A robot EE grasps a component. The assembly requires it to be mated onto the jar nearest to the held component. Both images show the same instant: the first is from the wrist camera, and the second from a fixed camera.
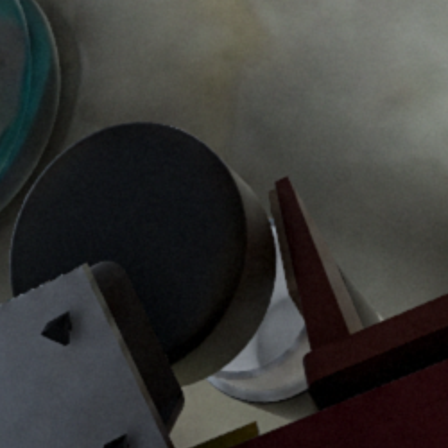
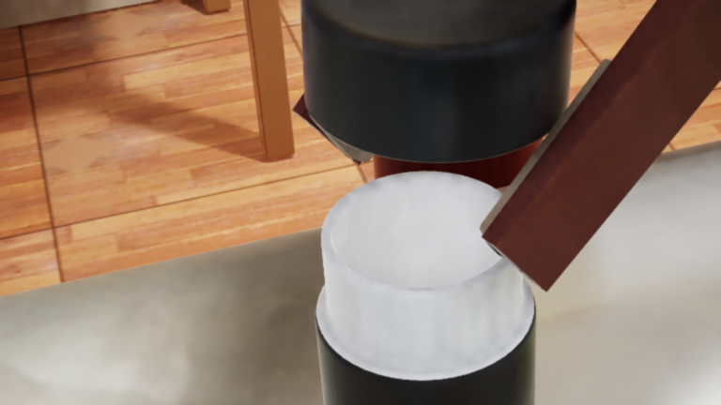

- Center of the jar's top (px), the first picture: (235, 291)
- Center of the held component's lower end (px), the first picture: (164, 266)
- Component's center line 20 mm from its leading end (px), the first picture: (123, 244)
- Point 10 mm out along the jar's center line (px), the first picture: (221, 281)
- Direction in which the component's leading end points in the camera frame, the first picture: [0.39, 0.38, 0.84]
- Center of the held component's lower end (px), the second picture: (435, 93)
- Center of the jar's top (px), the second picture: (421, 227)
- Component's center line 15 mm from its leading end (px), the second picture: (437, 22)
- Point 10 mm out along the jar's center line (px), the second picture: (419, 188)
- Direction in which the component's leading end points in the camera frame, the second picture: [0.01, 0.83, 0.56]
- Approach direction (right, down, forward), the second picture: [0.06, 0.81, 0.59]
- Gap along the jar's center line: 34.3 mm
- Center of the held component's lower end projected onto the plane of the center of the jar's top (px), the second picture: (440, 235)
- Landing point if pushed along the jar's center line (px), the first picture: (219, 303)
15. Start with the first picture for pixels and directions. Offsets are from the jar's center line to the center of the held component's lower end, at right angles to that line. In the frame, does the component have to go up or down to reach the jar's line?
It has to go up in the frame.
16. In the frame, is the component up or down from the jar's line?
It's down from the line in the frame.
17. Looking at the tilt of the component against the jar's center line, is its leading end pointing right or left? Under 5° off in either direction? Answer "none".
none
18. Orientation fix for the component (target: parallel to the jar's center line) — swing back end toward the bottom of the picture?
No
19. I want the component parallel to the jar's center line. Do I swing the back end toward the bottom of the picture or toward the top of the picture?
Up
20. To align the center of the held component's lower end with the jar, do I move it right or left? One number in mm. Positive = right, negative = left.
4.3
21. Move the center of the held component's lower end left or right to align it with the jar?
Right
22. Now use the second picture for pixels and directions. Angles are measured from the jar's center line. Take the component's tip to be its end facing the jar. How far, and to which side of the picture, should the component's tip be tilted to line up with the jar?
3° to the right
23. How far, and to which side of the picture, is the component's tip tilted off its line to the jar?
3° to the left
